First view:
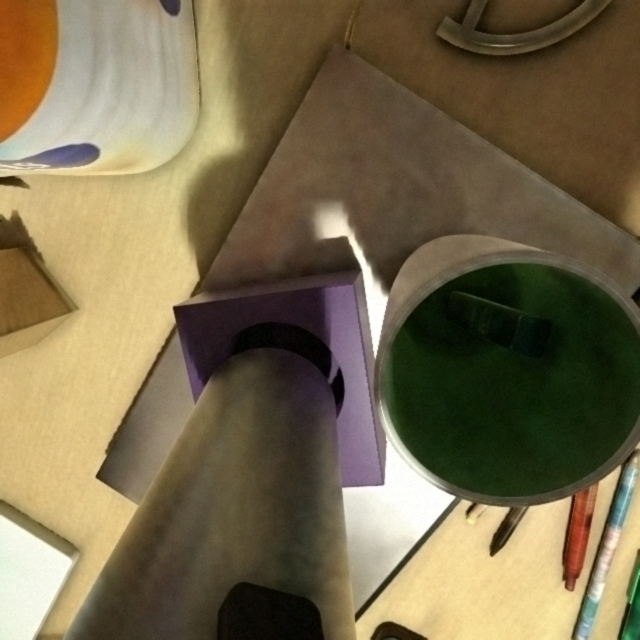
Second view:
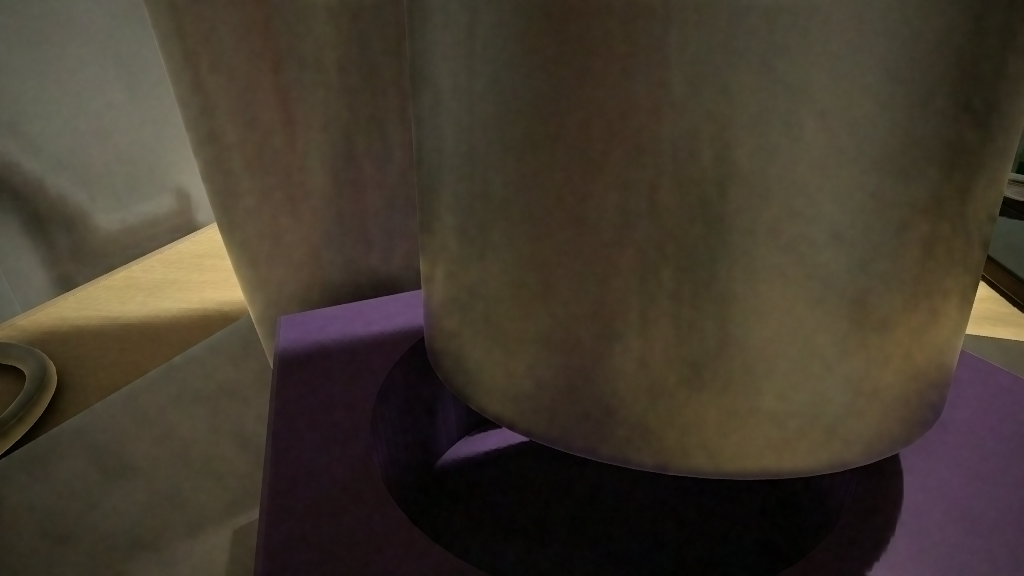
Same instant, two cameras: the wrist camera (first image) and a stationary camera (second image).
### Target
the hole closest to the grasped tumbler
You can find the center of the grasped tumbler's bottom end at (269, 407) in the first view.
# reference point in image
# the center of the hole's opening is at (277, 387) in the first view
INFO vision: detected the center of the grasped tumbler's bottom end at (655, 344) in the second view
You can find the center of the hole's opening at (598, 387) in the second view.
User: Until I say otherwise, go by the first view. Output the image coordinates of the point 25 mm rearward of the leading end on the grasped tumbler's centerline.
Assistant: (264, 431)
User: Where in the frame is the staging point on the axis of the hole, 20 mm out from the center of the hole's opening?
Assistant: (268, 401)
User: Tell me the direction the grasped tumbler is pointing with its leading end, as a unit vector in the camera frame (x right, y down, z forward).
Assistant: [0.01, -0.32, 0.95]
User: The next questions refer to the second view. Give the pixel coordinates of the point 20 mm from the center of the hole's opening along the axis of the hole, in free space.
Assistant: (601, 280)
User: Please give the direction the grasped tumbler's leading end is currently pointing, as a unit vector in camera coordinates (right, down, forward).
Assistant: [0.00, 0.96, 0.29]
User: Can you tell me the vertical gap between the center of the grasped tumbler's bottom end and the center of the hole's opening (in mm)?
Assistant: 8.9 mm
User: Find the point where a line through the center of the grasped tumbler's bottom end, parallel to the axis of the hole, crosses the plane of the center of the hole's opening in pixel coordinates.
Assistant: (651, 389)
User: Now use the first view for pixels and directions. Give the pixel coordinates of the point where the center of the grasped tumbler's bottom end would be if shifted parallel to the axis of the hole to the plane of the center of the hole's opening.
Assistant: (273, 400)
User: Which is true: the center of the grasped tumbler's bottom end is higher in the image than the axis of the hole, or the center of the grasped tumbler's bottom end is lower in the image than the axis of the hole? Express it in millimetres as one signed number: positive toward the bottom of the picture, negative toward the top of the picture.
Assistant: +8.4
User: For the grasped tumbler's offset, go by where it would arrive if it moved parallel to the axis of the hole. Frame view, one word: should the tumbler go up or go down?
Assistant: up
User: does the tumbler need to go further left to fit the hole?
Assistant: no
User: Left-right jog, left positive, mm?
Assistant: -2.6 mm
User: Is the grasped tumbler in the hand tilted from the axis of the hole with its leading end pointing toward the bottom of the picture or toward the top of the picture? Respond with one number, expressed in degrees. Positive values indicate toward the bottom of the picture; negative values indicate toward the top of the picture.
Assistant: -4
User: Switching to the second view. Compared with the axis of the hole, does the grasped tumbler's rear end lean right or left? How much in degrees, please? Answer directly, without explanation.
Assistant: right, 1°
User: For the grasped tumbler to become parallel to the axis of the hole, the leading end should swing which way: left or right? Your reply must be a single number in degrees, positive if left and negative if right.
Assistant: -1
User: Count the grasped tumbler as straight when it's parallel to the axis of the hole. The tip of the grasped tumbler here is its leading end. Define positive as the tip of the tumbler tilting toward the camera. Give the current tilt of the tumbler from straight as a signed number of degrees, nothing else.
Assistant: 10
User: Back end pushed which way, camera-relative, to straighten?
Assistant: Toward the camera.
